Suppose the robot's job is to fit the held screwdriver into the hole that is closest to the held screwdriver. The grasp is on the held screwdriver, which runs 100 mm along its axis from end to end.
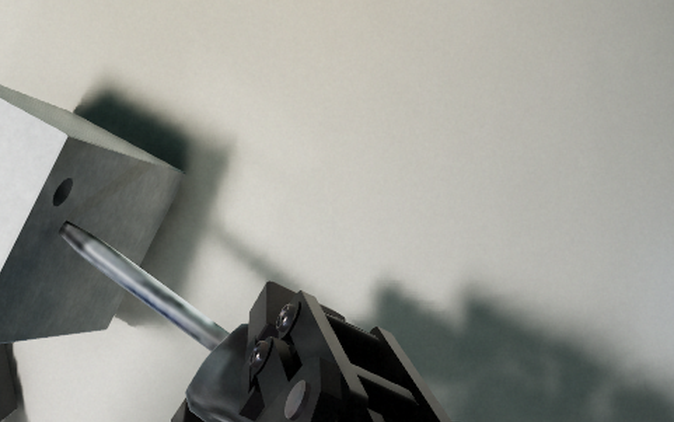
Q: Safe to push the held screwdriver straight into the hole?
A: Not yet. Swing the held screwdriver's back end 8° up in the image and 6° closer to the camera, pivoting on its leading end. Move the held screwdriver 6 mm up in the image and 6 mm closer to the camera. Then guide it straight in.
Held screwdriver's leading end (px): [62, 226]
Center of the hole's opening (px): [62, 192]
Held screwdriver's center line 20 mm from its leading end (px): [139, 286]
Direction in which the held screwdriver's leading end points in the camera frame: [-0.79, -0.60, 0.09]
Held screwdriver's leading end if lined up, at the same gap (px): [67, 194]
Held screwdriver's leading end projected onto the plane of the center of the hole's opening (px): [58, 224]
